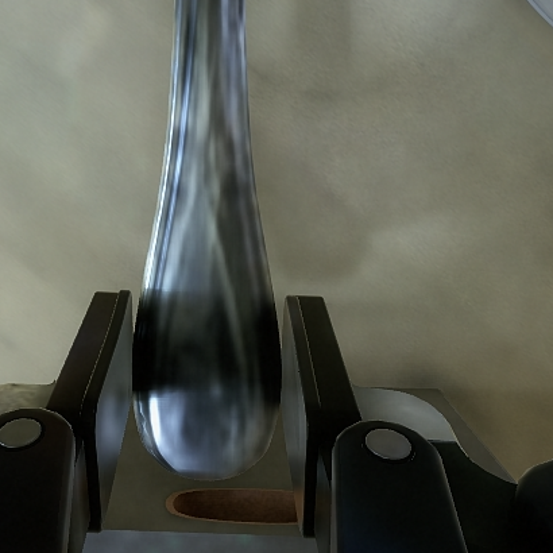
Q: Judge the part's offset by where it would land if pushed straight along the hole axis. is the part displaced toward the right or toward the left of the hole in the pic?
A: toward the left

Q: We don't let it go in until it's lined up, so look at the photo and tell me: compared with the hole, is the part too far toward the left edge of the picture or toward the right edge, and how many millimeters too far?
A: Toward the left edge, 9.8 mm

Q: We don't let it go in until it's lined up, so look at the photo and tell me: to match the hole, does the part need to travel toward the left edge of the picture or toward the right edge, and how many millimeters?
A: Toward the right edge, 9.8 mm

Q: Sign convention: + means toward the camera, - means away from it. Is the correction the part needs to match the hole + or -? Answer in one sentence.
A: The correction is -.

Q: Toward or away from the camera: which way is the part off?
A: Toward the camera

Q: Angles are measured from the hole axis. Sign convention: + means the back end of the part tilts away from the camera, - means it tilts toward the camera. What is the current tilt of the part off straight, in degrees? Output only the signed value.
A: +3

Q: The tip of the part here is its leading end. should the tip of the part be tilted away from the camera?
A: yes
